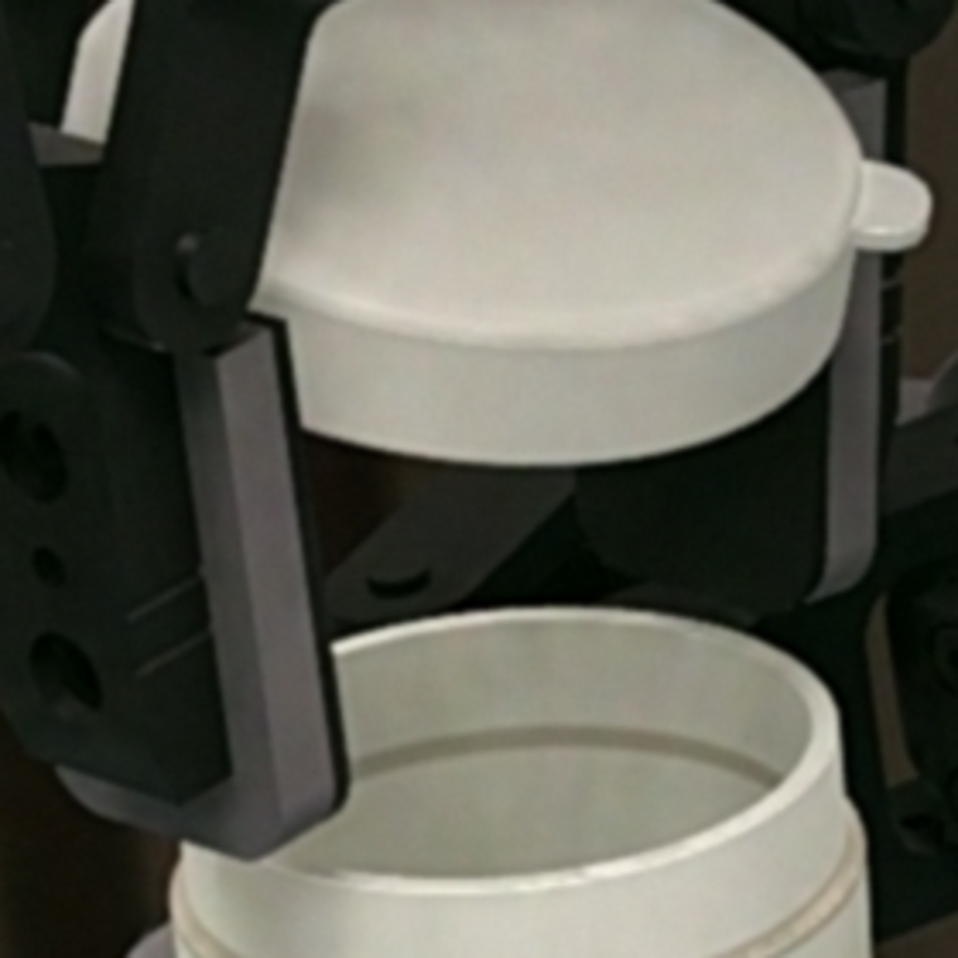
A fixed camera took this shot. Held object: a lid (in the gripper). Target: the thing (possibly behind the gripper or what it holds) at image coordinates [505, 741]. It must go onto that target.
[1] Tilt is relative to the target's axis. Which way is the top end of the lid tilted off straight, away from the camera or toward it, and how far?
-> Toward the camera, 9.8 degrees
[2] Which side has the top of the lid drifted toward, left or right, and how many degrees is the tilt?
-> Right, 12.8°
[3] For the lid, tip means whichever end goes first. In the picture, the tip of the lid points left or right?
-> left
